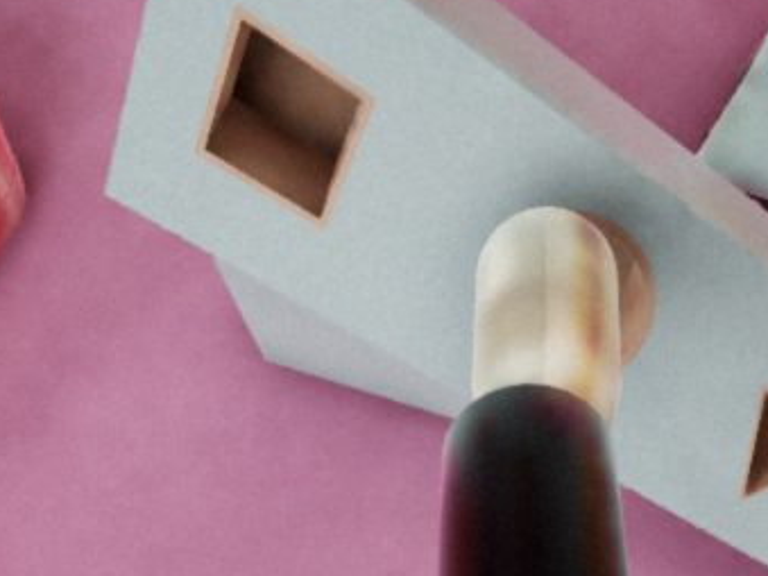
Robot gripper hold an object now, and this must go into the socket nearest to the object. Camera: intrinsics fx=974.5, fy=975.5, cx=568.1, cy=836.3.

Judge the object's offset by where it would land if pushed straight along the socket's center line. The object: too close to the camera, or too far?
Too close
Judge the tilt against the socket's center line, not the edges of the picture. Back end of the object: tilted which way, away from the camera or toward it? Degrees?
Away from the camera, 2°
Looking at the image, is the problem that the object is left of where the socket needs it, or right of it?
It's left of it.
